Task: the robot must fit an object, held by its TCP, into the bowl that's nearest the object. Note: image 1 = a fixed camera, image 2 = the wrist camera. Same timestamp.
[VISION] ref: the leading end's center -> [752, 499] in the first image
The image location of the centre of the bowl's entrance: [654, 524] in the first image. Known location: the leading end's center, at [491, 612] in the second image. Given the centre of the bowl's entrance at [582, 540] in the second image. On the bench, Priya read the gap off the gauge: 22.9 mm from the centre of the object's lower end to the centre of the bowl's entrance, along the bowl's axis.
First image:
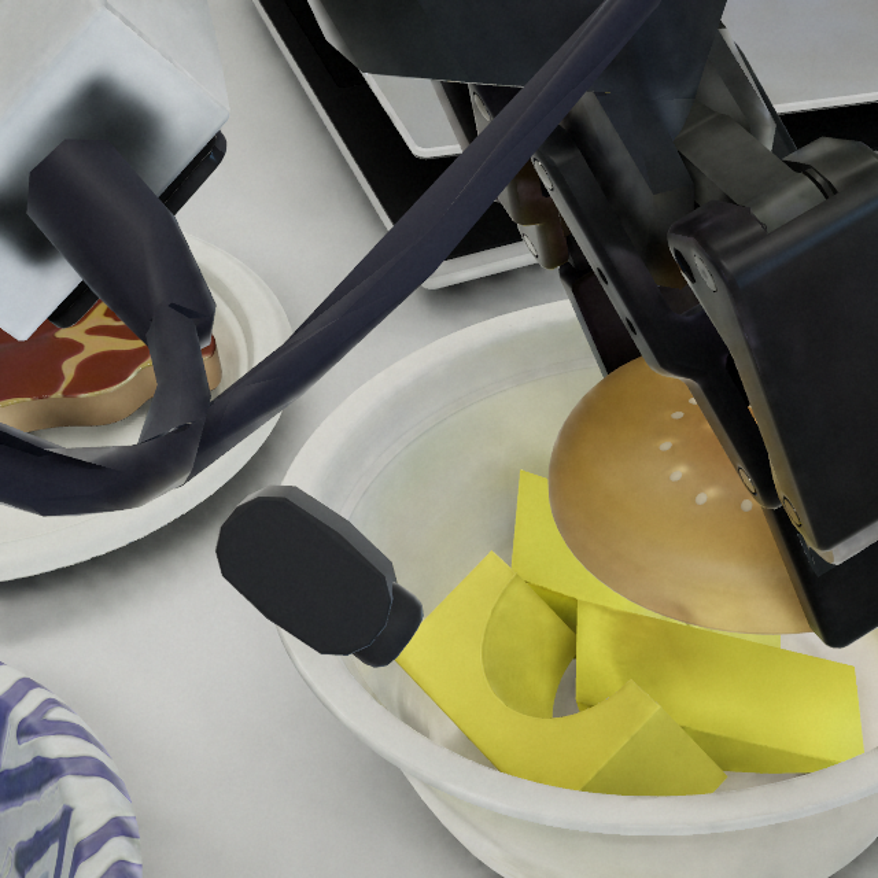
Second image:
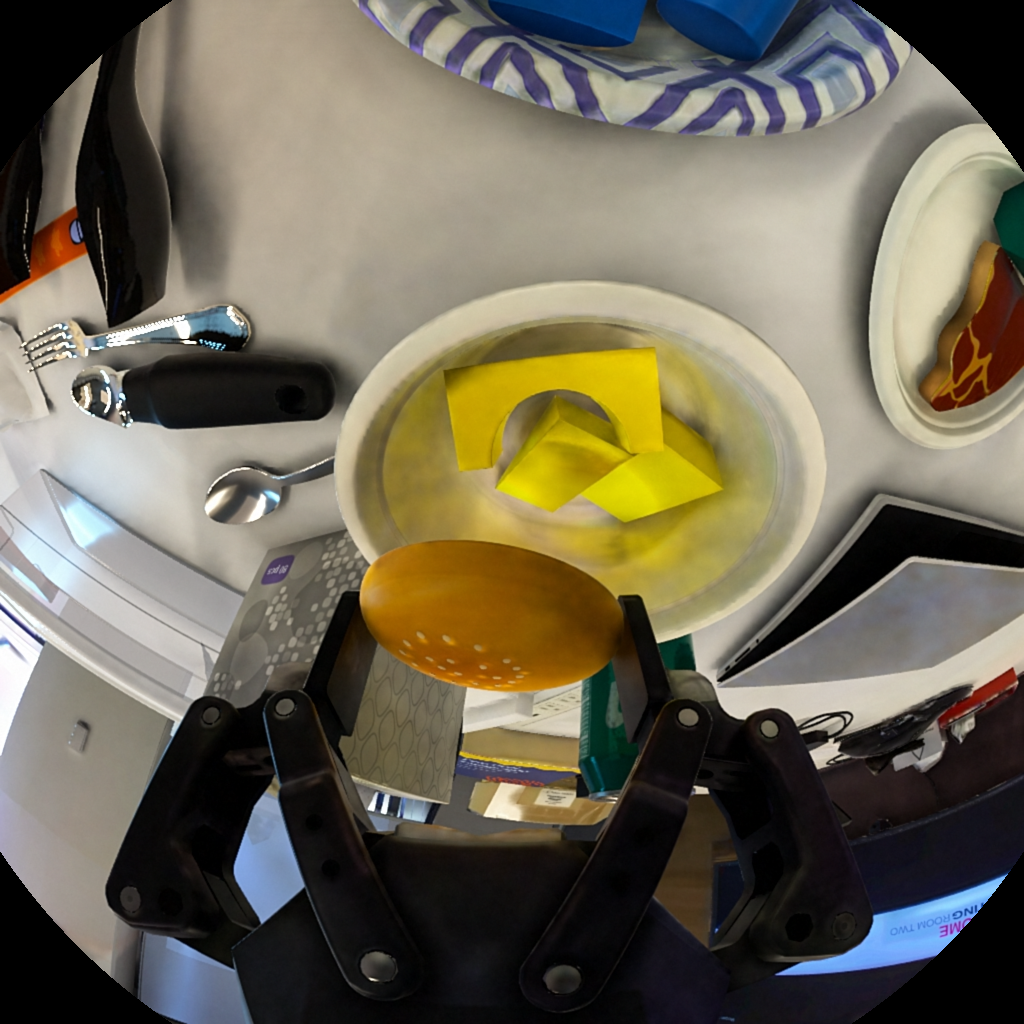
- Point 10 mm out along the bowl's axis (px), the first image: [653, 485]
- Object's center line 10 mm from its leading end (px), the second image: [487, 644]
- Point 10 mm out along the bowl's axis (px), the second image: [582, 567]
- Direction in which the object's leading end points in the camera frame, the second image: [0.10, -0.78, 0.62]
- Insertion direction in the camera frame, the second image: [0.10, -0.72, 0.68]
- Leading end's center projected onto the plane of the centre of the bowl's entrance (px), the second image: [500, 550]
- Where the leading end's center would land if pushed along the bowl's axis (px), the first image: [750, 590]
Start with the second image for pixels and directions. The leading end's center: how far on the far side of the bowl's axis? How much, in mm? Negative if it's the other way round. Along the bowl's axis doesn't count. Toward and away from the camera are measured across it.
7.6
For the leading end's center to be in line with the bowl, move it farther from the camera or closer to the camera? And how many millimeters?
7.6 mm closer
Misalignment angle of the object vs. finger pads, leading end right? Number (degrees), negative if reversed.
6
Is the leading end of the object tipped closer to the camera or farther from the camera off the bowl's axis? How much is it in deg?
5° closer
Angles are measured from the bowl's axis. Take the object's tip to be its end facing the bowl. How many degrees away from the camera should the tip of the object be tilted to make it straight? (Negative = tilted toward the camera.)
5°
